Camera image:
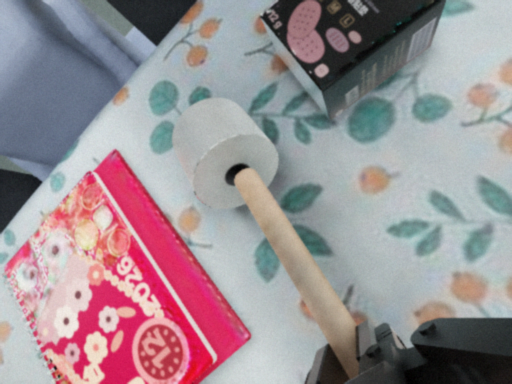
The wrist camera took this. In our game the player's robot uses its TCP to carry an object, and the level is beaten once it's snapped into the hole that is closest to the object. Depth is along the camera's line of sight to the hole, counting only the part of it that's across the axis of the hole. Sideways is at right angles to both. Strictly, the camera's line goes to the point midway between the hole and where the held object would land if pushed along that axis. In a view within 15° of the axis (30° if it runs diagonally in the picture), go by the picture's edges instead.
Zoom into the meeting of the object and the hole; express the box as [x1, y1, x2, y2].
[180, 110, 310, 240]
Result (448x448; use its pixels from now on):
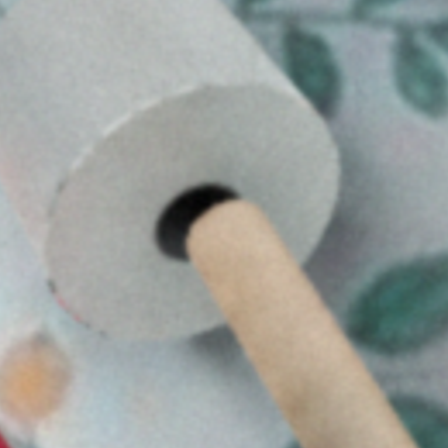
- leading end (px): [216, 218]
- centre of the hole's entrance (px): [199, 223]
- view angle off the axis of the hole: 45 deg
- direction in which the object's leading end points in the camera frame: [-0.47, -0.74, 0.48]
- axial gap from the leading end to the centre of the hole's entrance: 8 mm
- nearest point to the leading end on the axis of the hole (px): [215, 248]
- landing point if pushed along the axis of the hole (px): [199, 193]
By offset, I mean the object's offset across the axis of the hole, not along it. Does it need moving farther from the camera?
Yes.
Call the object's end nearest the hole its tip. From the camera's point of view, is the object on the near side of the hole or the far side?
The near side.
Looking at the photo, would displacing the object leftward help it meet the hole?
Yes
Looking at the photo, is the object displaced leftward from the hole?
No
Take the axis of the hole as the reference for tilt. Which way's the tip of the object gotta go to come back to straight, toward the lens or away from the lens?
Away
